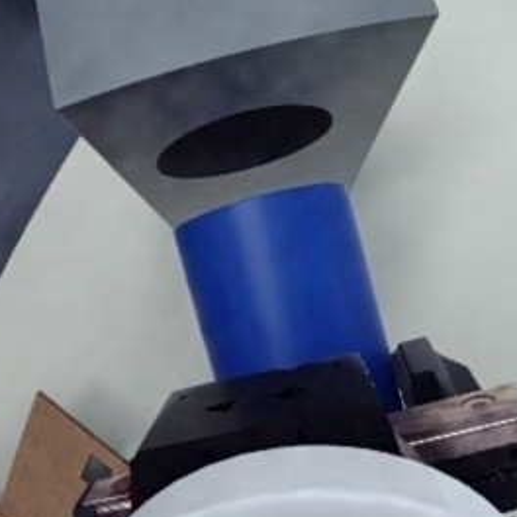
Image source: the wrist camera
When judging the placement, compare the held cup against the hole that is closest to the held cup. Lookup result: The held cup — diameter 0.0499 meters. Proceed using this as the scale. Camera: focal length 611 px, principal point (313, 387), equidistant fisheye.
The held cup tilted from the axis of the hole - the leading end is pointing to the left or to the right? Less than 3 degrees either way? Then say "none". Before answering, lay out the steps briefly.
Leading end at (260, 208)
30 mm back along its center line: (287, 311)
If it were straight, that would be at (288, 311)
The difference has a component of 1.1 px to the left
At about 3.6 px/mm, that's 1.1 / 3.6 = 0.3 mm
Its back end leans asin(0.3 / 30) = 1° that way, so its leading end points to the right
=> none
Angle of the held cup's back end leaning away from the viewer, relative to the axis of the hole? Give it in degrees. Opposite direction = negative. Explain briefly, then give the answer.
If it were straight, the held cup would be seen about 78° from end-on
It's seen about 83° from end-on
Its back end leans 83 - 78 = 5° away from the viewer, so its leading end points toward the viewer
=> 5
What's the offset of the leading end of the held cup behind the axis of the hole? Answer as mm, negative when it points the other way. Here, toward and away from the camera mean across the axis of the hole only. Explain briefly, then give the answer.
Leading end at (260, 208), hole at (245, 144)
Gap along the axis ≈ 20.9 mm
Pushed straight in, it lands at (241, 140)
Its miss has a component of 4.9 px toward the viewer
Scale that way ≈ 1.08 px/mm
Offset = 4.9 / 1.08 = 4.5 mm
=> -4.5
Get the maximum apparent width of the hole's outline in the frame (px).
182 px
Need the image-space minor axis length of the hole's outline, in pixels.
57 px
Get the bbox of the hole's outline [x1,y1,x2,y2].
[155, 104, 333, 178]
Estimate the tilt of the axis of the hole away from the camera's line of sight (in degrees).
72 degrees
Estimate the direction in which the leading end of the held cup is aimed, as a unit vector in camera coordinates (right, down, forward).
[-0.25, -0.95, -0.18]
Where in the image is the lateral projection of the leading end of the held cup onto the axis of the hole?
(263, 210)
